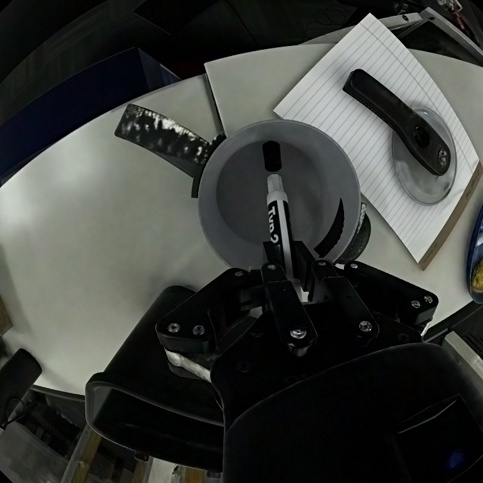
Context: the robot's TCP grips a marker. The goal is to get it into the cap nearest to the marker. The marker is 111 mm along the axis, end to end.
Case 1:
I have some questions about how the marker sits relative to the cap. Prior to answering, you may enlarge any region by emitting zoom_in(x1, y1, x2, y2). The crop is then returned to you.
zoom_in(210, 150, 310, 250)
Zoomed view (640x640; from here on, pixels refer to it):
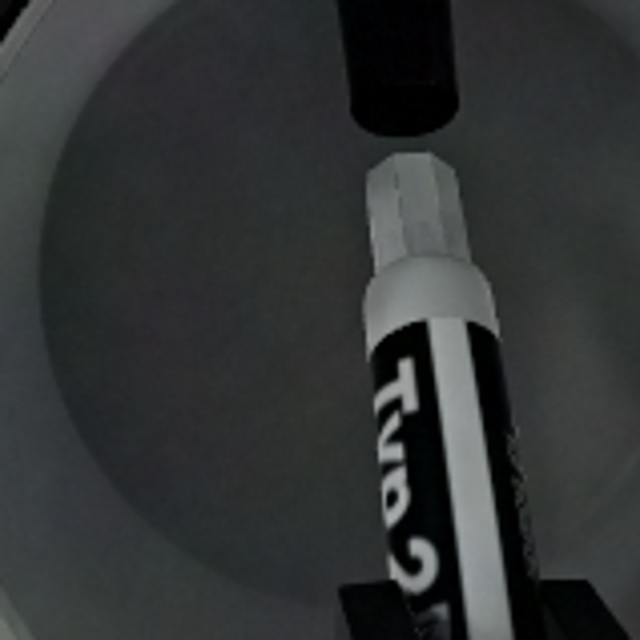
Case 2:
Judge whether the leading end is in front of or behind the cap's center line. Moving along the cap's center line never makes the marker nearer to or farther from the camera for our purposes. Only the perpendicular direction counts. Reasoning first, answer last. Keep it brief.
Leading end at [409, 183], cap at [405, 110]
Gap along the axis ≈ 14.6 mm
Pushed straight in, it lands at [400, 96]
Its miss has a component of 14.0 px toward the viewer
Scale that way ≈ 3.75 px/mm
Offset = 14.0 / 3.75 = 3.7 mm
So: In front
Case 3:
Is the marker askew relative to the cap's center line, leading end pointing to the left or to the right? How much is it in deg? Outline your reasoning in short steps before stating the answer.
Leading end at [409, 183]
50 mm back along its center line: [453, 491]
If it were straight, that would be at [439, 528]
The difference has a component of 16.4 px to the right
At about 8.1 px/mm, that's 16.4 / 8.1 = 2.0 mm
Its tail end leans asin(2.0 / 50) = 2° that way, so its leading end points to the left
So: 2 degrees left
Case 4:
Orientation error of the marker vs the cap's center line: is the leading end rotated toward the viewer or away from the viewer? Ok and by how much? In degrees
13 degrees away
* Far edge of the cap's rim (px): [407, 134]
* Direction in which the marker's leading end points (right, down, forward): [-0.03, -0.88, 0.46]
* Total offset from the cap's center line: 3.8 mm
